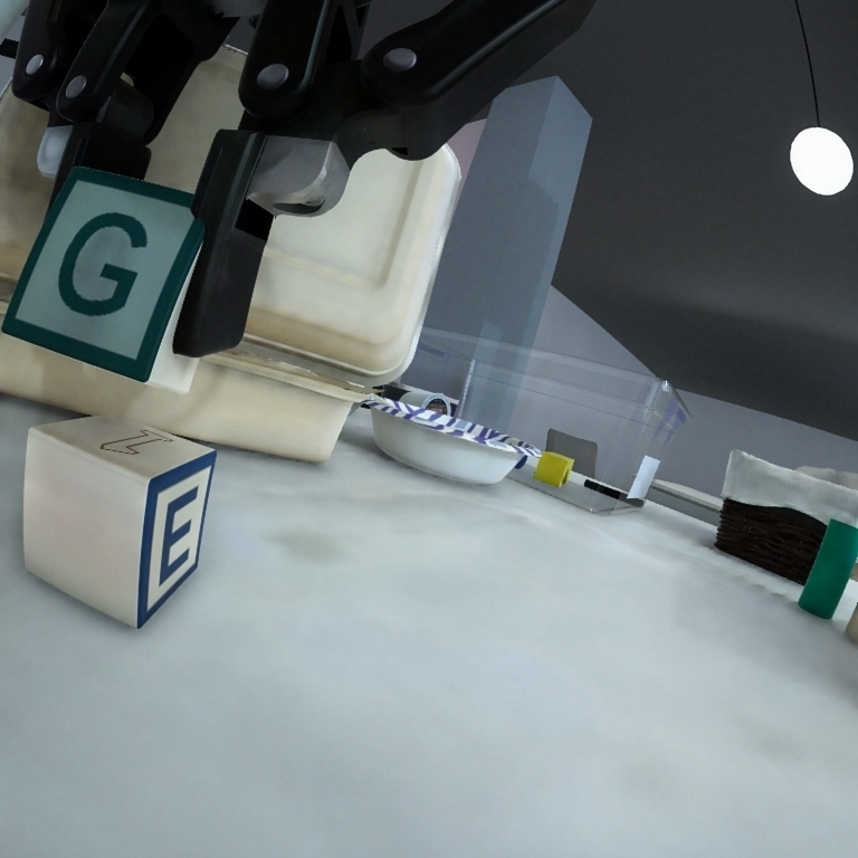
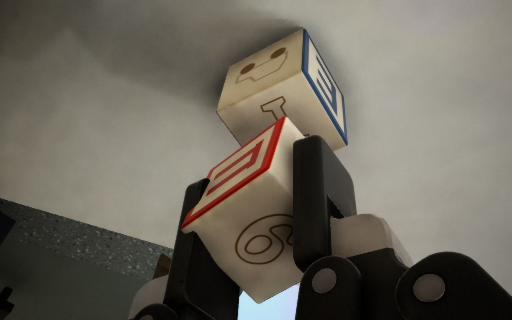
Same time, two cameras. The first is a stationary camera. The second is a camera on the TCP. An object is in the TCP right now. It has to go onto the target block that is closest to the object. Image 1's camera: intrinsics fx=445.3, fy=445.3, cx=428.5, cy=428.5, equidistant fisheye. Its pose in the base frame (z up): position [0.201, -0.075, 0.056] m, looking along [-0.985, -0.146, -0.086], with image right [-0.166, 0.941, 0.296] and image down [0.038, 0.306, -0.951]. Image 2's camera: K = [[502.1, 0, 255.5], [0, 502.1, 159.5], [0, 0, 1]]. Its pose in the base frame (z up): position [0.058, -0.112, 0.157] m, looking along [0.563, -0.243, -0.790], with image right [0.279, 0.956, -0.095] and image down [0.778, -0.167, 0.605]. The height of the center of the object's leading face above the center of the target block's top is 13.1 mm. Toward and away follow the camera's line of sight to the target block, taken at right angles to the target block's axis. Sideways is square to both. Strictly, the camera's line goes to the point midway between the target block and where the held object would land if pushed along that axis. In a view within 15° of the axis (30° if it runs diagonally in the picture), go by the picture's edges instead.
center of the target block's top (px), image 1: [127, 439]
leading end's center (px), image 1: [100, 367]
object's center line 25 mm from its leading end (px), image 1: [150, 239]
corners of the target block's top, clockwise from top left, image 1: [25, 425], [112, 411], [220, 449], [152, 480]
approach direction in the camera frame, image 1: [-0.30, 0.95, 0.09]
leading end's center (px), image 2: [279, 179]
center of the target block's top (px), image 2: [282, 129]
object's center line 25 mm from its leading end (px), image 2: [265, 230]
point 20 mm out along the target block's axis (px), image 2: [278, 170]
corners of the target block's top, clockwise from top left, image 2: [213, 112], [303, 68], [349, 147], [264, 181]
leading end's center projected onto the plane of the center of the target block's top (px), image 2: [281, 153]
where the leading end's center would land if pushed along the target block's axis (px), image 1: [88, 437]
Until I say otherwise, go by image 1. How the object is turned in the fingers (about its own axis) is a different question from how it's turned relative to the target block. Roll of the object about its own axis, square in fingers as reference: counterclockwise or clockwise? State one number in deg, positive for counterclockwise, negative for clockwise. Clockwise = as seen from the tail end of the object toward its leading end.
13
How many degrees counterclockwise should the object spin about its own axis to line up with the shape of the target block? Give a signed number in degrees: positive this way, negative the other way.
-12
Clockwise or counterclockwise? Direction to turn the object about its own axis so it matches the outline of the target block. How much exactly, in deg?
clockwise, 12 degrees
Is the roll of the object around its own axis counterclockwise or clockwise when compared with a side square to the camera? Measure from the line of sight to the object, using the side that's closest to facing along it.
clockwise
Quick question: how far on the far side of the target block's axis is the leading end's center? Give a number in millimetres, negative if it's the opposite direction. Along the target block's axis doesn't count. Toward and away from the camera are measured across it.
-3.8
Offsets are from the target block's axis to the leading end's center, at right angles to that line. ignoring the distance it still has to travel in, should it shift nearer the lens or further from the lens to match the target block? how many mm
further from the lens, 3.8 mm
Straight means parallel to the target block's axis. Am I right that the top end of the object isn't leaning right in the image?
No
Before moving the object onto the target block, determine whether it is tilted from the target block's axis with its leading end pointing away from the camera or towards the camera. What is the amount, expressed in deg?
towards, 8 degrees
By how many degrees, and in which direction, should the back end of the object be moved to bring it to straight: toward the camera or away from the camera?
8°, toward the camera
